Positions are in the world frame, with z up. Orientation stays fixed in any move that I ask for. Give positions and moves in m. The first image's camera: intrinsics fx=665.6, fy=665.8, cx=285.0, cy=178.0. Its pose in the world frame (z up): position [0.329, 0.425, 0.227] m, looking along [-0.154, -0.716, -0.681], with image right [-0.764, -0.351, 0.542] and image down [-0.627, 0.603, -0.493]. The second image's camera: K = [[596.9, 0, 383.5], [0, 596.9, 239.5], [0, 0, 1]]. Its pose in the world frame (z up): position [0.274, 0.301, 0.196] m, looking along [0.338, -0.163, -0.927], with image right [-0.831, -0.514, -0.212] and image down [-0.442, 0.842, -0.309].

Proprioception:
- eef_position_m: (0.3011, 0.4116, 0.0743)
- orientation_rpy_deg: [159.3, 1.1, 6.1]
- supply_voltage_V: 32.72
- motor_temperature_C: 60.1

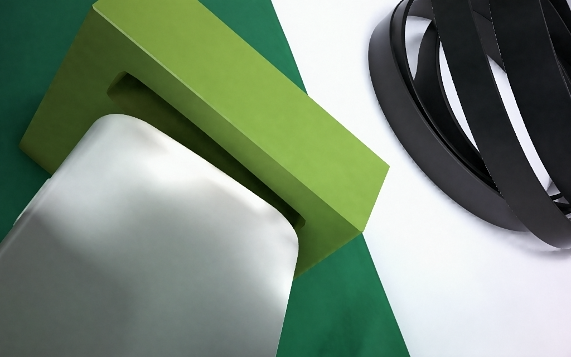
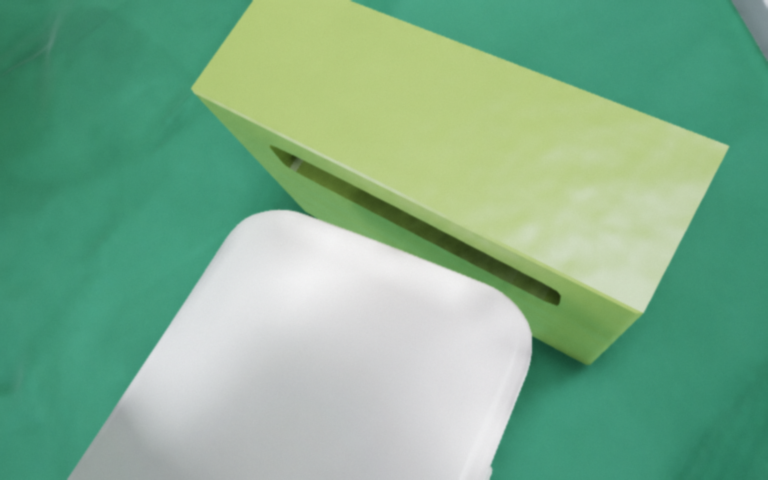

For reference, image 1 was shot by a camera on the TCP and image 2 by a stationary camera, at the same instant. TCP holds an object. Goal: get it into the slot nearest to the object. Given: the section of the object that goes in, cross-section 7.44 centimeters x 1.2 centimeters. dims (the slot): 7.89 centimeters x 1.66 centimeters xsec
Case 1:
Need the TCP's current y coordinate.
0.4116 m

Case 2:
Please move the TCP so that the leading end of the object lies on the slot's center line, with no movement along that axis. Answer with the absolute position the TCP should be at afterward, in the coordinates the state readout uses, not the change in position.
(0.3033, 0.4116, 0.0716)
